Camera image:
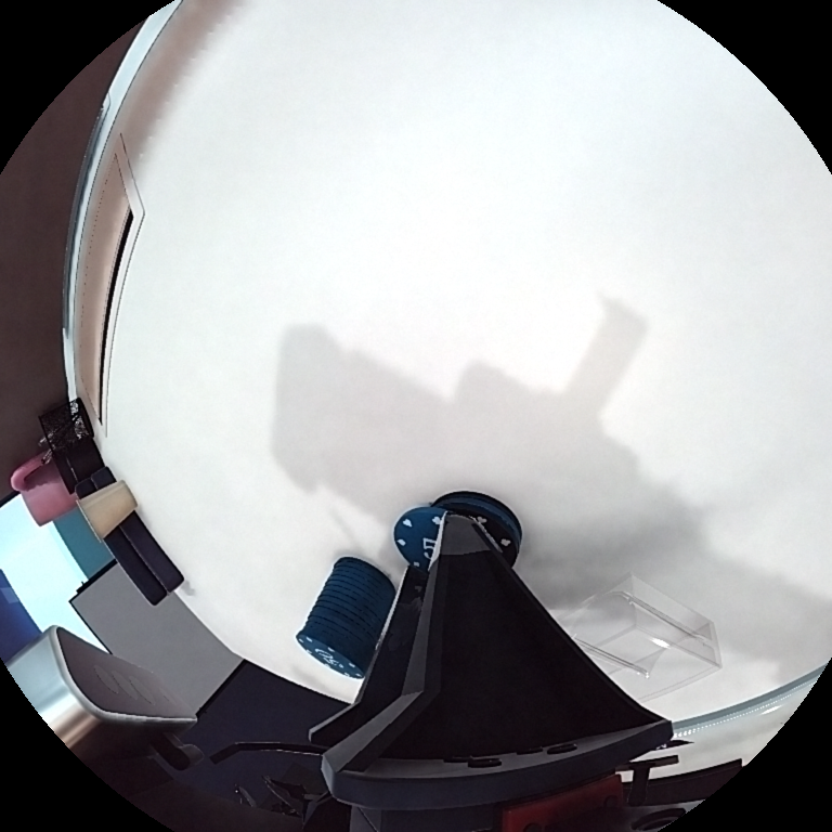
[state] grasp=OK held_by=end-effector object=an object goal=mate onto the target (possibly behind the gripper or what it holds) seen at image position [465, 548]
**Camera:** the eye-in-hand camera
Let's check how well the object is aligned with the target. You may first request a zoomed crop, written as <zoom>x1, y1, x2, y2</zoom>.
<zoom>340, 410, 580, 650</zoom>
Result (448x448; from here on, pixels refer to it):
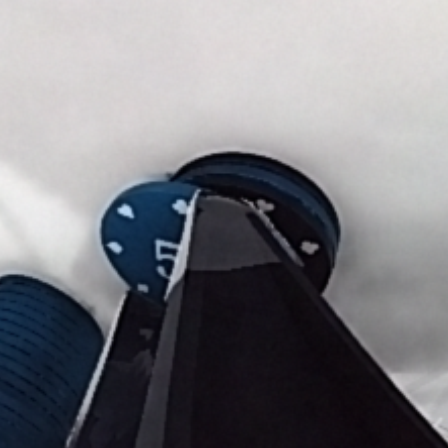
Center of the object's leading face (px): (195, 255)
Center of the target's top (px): (234, 258)
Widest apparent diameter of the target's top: 191 px
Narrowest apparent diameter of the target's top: 127 px
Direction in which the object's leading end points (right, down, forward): [0.43, -0.44, 0.79]
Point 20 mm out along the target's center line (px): (201, 335)
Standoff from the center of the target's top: 3.9 mm
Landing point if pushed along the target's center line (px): (202, 242)
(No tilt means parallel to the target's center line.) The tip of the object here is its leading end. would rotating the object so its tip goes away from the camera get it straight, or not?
yes
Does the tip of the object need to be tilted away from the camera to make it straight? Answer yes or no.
yes
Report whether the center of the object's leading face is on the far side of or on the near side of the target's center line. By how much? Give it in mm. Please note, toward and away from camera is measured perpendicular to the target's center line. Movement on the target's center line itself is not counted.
Near side, 1.0 mm
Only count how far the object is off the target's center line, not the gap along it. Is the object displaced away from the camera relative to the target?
No
